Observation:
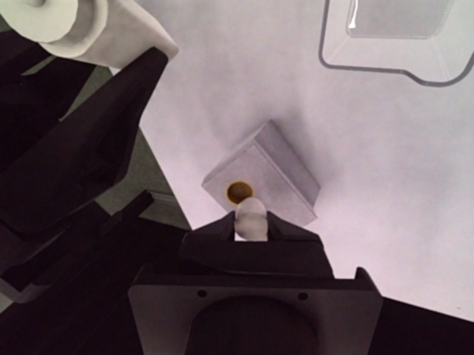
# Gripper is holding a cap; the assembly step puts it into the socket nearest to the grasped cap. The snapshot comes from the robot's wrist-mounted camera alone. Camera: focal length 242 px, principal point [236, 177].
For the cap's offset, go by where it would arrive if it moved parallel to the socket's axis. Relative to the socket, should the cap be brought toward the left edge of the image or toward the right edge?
It should be brought toward the left edge.
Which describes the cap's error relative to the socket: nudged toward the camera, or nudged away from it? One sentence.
It's nudged away from the camera.
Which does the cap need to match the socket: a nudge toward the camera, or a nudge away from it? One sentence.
It needs a nudge toward the camera.
